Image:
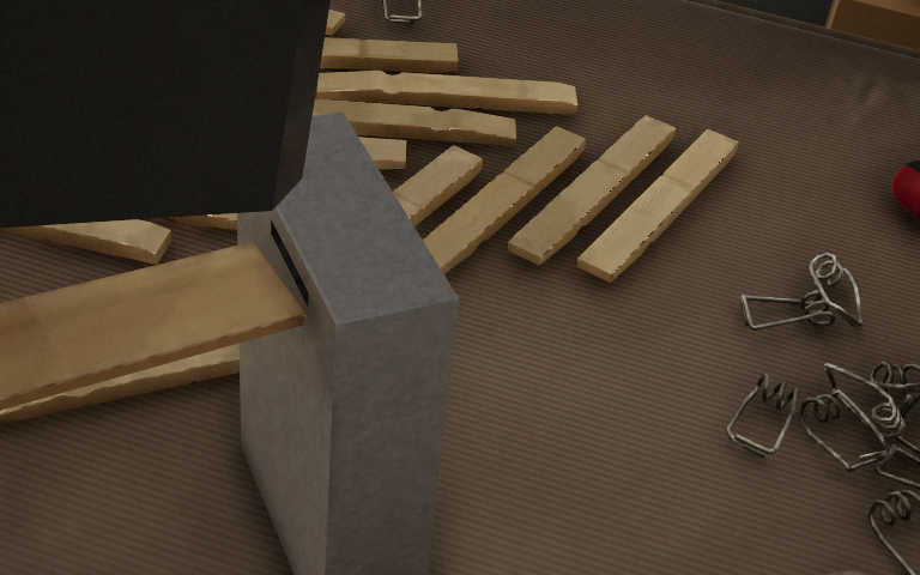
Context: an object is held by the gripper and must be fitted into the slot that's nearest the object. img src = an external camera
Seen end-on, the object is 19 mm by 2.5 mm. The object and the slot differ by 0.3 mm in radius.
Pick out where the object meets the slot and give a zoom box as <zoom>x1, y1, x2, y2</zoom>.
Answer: <zoom>0, 20, 460, 480</zoom>
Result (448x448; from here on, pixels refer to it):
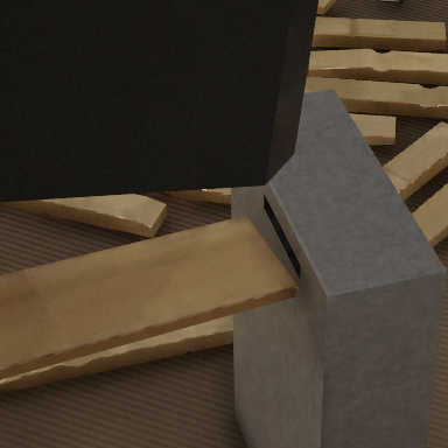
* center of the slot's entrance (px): (281, 235)
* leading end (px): (270, 255)
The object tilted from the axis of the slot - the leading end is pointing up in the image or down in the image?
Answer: up
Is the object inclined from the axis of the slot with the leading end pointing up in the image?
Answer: yes
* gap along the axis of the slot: 3.1 mm
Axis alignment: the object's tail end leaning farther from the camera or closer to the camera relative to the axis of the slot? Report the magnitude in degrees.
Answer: closer, 10 deg
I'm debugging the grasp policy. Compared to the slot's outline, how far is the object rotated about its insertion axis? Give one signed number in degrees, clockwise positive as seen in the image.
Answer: 3°
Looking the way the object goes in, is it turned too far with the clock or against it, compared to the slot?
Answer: With it
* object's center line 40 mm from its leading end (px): (31, 317)
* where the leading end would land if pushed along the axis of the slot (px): (288, 251)
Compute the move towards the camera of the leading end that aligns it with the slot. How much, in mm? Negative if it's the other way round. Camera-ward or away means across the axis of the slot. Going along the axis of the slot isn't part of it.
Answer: -2.5
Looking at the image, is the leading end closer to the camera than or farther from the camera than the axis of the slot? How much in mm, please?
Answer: closer, 2.5 mm
